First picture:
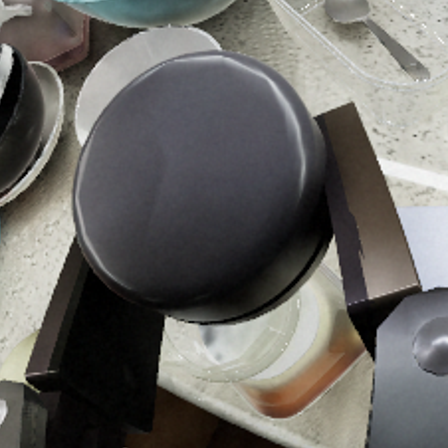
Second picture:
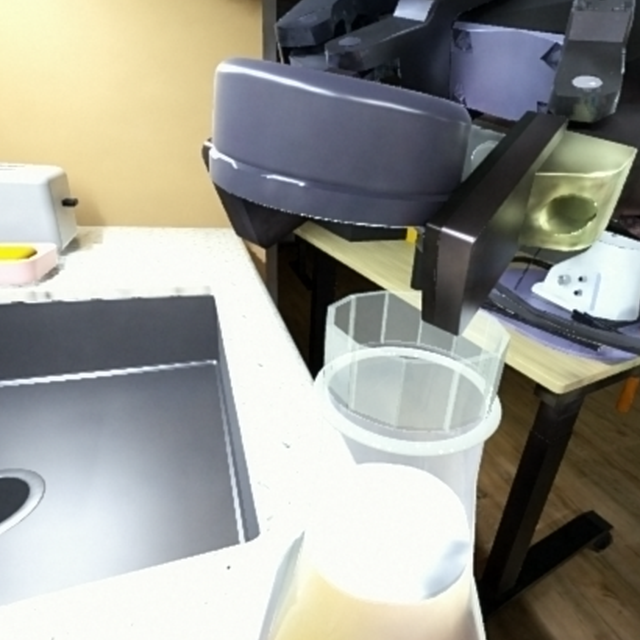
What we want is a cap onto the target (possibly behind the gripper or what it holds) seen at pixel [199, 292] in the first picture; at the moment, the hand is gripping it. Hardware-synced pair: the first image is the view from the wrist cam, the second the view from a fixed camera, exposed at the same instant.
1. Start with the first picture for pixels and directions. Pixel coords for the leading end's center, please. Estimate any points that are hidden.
(218, 200)

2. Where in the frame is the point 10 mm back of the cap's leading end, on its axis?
(189, 177)

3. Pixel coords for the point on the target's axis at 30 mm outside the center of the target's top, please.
(127, 259)

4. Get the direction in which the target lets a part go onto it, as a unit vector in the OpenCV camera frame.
[0.33, 0.37, 0.87]

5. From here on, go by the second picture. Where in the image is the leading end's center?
(339, 192)

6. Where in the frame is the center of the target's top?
(416, 320)

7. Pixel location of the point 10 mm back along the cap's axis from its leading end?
(347, 127)

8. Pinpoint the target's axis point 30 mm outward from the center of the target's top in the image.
(440, 151)

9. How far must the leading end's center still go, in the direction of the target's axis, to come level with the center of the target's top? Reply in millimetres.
22 mm

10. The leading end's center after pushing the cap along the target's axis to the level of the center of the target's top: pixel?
(332, 313)

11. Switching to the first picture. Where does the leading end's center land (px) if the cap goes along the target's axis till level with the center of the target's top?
(252, 237)

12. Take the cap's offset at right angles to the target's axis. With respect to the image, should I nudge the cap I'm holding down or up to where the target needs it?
down

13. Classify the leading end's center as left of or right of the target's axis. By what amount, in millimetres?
Right, 12 mm

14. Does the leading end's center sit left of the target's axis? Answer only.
No

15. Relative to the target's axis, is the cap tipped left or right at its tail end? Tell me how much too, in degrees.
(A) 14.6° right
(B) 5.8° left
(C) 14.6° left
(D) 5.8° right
B

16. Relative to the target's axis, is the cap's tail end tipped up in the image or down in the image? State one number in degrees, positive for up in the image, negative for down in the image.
-0.3
